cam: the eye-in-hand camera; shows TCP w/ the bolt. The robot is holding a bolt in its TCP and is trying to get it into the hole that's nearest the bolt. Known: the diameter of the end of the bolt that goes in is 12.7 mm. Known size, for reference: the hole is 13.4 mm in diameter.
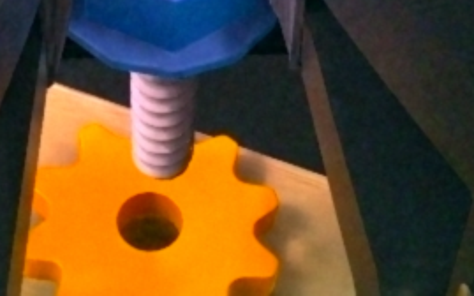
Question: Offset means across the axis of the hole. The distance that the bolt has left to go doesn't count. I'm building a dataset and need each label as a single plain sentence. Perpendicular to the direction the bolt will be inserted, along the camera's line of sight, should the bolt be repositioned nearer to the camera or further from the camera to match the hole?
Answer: It should be repositioned further from the camera.
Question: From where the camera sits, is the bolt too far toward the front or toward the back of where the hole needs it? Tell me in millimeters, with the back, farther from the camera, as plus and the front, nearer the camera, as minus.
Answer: -3.3 mm
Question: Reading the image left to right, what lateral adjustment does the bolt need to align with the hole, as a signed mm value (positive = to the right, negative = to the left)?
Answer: -1.9 mm
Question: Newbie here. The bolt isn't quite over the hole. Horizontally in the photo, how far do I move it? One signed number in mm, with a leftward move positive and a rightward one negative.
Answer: +1.9 mm
